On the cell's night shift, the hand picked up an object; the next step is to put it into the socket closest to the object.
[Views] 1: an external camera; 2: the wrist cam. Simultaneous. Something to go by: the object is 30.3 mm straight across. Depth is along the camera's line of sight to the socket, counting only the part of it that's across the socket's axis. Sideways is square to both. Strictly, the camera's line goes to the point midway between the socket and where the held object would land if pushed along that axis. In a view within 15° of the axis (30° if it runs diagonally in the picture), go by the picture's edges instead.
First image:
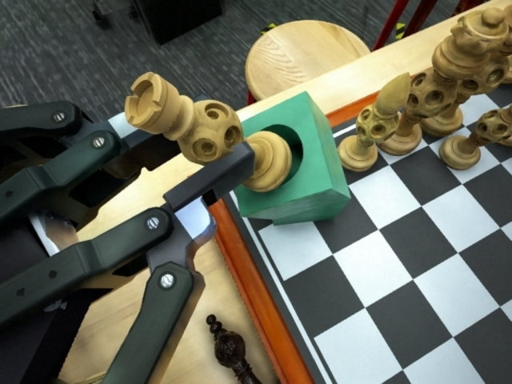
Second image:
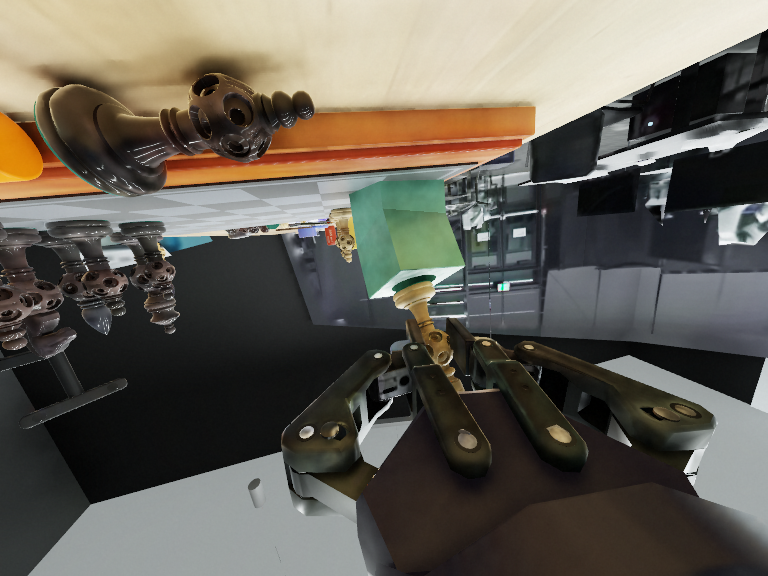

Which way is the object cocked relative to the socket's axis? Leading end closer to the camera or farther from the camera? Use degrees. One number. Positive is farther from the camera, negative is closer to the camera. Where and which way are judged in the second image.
-1

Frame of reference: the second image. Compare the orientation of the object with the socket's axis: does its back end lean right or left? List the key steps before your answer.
Leading end at (411, 288)
50 mm back along its center line: (438, 357)
If it were straight, that would be at (432, 358)
The difference has a component of 5.7 px right
At about 1.52 px/mm, that's 5.7 / 1.52 = 3.8 mm
Its back end leans asin(3.8 / 50) = 4° that way, so its leading end points left
Answer: Right

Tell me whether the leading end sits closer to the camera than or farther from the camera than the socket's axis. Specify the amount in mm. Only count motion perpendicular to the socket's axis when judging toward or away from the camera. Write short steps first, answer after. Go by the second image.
The second image: leading end at (411, 288), socket at (413, 283)
The first image: leading end at (266, 163), socket at (272, 155)
Let g be the gap along the axis, d the offset away from the second image's camera, and s the offset to the right in the second image
s ≈ -2.5 mm
In the second image it looks 2.9 mm out along the axis: 0.97 g + 0.26 d = 2.9
In the first image it looks 5.2 mm across the axis (down is positive): -0.99 d - 0.15 s = 5.2
Solving: g = 4.3 mm, d = -4.9 mm
Answer: Closer, 4.9 mm
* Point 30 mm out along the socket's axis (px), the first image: (242, 139)
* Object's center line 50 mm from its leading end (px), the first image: (199, 127)
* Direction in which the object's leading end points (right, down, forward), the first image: [0.53, 0.18, 0.83]
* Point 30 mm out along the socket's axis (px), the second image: (425, 322)
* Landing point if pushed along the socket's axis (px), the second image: (410, 283)
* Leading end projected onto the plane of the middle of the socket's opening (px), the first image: (270, 165)
